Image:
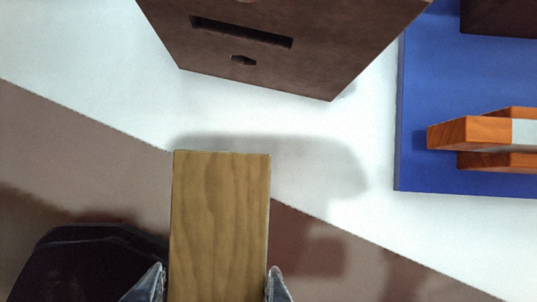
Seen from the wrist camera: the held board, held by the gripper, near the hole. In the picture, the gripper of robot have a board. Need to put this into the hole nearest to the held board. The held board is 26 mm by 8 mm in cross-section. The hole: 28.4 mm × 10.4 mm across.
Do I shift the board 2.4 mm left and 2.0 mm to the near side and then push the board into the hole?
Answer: Not yet. Swing the board's rear end 9.8° left and 5.2° to the near side, pivoting on its leading end. Roll it 6.3° clockwise, as seen from its rear end. Then make that move, and guide it straight in.

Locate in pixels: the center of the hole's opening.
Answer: (241, 33)

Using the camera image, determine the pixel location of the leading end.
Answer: (223, 151)

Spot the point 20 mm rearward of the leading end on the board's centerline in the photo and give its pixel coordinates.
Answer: (220, 224)

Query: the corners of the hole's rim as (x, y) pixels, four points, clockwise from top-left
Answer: (187, 14), (293, 37), (290, 50), (193, 29)

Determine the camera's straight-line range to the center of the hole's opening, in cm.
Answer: 11.5 cm

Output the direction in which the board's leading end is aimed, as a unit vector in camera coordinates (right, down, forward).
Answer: [0.05, -1.00, -0.03]

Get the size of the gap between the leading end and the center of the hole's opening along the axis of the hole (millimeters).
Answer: 32.5

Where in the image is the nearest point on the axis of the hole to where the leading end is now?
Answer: (215, 149)

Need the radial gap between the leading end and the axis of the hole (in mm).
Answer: 3.1
